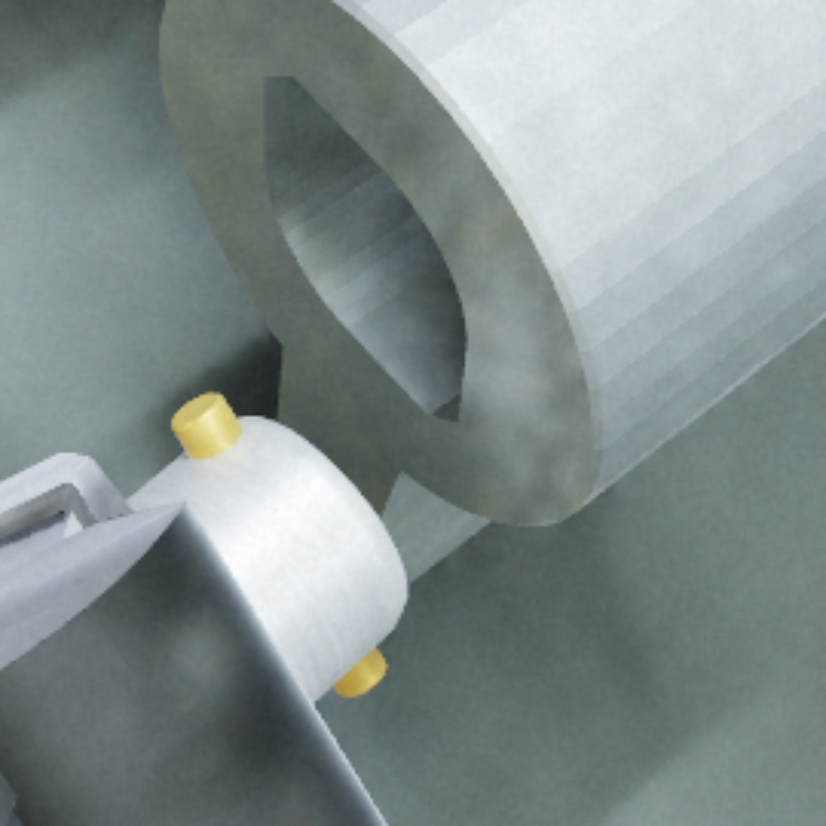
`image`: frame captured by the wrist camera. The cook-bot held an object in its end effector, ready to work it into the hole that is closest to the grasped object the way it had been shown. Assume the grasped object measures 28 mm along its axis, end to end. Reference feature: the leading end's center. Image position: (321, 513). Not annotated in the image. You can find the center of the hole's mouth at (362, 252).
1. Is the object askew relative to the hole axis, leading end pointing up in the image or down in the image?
up
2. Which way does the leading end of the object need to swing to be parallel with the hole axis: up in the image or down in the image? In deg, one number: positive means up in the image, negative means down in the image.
-5
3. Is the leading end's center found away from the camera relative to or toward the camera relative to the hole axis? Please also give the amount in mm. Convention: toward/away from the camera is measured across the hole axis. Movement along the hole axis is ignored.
12 mm away
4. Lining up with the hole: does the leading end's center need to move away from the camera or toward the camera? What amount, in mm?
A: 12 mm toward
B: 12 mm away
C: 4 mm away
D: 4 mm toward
A
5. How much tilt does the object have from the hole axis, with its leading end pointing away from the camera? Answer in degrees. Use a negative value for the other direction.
0
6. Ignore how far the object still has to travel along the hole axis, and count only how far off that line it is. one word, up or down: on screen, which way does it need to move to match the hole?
up
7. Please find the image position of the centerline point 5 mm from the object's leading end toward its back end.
(271, 556)
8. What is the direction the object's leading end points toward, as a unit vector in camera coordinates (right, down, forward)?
[0.68, -0.57, 0.46]
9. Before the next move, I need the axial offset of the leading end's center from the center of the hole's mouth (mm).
9
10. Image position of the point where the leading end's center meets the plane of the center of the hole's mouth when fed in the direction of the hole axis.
(414, 444)
